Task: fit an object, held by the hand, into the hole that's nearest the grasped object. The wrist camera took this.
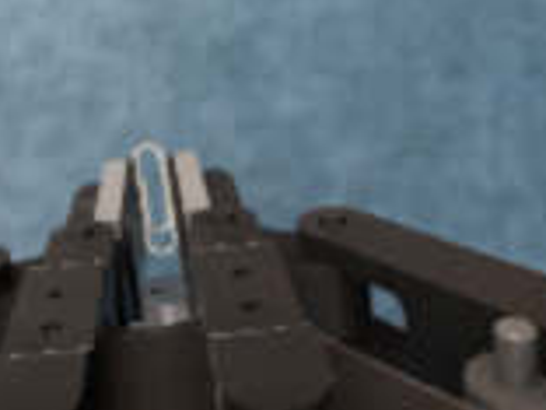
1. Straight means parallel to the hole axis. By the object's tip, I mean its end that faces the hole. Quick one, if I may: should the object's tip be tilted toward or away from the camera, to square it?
Toward
